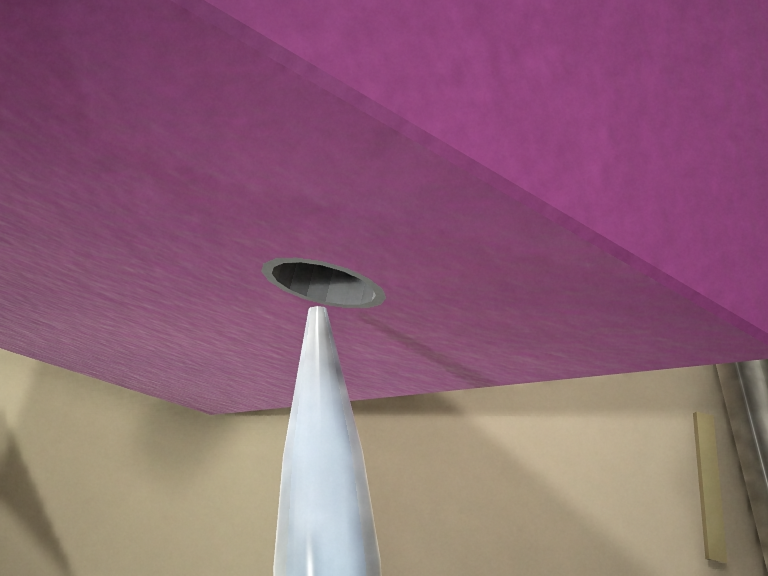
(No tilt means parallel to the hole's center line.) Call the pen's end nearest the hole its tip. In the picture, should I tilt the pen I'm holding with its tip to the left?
No

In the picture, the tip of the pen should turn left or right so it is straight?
right

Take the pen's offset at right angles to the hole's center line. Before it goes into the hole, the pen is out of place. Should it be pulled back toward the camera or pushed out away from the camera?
Pulled back

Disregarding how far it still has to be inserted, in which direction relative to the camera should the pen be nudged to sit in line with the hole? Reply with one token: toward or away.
toward

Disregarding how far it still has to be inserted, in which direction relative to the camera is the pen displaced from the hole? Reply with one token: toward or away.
away
